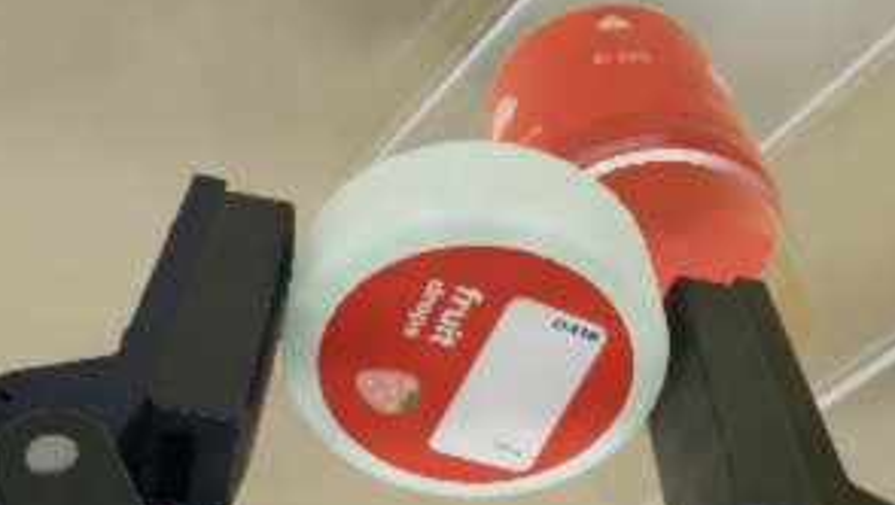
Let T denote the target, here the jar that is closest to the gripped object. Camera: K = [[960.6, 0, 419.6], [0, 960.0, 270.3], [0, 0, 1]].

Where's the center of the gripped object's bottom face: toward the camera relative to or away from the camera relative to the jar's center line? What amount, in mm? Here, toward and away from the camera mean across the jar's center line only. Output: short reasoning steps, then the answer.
Leading end at [471, 297], jar at [665, 337]
Gap along the axis ≈ 3.1 mm
Pushed straight on, it lands at [471, 284]
Its miss has a component of 81.1 px toward the camera
Scale that way ≈ 4.77 px/mm
Offset = 81.1 / 4.77 = 17.0 mm
Answer: Toward, 17.0 mm
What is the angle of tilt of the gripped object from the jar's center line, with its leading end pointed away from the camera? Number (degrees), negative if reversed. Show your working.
Leading end at [471, 297]
10 mm back along its center line: [472, 338]
If it were straight, that would be at [473, 339]
The difference has a component of 1.2 px toward the camera
At about 5.19 px/mm, that's 1.2 / 5.19 = 0.2 mm
Its tail end leans asin(0.2 / 10) = 1° that way, so its leading end points away from the camera
Answer: 1
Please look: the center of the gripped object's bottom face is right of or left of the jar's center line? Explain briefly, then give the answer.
Leading end at [471, 297], jar at [665, 337]
Gap along the axis ≈ 3.1 mm
Pushed straight on, it lands at [471, 284]
Its miss has a component of 183.1 px left
Scale that way ≈ 6.27 px/mm
Offset = 183.1 / 6.27 = 29.2 mm
Answer: Left
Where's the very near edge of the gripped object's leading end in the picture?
[435, 142]
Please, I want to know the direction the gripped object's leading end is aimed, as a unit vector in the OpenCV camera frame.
[0.03, -0.58, 0.81]
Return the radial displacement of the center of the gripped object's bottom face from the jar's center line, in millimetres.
33.8 mm
